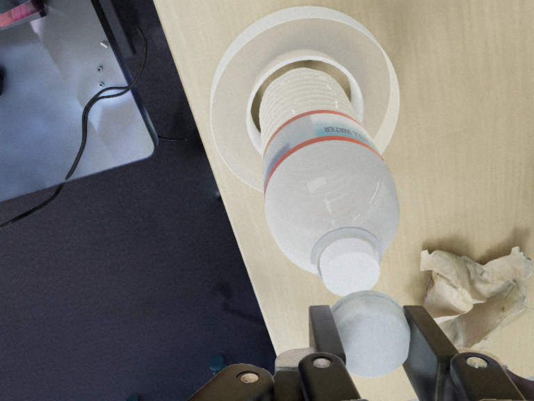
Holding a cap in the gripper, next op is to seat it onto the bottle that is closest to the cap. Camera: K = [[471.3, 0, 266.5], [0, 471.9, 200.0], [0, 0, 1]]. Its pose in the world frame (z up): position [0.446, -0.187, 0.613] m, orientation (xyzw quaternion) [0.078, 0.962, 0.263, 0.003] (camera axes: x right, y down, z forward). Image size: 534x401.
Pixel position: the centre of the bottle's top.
(351, 275)

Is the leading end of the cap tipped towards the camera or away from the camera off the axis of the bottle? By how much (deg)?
Away, 12°

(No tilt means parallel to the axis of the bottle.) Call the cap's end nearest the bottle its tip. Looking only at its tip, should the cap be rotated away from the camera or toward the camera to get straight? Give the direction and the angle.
Toward the camera, 12°

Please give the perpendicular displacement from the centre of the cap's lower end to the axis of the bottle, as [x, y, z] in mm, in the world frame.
[0.4, -3.8, 0.0]

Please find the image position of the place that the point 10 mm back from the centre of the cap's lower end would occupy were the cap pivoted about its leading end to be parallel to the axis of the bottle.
(371, 347)

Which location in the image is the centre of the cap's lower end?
(365, 325)

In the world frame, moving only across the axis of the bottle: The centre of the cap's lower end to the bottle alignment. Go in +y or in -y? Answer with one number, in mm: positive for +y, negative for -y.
-3.8

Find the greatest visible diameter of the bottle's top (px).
58 px

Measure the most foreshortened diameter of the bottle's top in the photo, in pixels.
44 px

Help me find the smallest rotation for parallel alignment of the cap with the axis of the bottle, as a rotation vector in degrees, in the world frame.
[-11, -1, 0]

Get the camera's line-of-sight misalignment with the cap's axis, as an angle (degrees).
35°

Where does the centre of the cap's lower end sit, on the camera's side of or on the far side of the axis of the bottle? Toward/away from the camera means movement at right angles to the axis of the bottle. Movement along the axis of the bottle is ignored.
Far side

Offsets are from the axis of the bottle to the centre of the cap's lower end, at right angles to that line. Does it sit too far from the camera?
Yes.

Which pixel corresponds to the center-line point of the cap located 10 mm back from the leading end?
(370, 343)

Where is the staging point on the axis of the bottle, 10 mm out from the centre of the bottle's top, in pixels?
(356, 292)
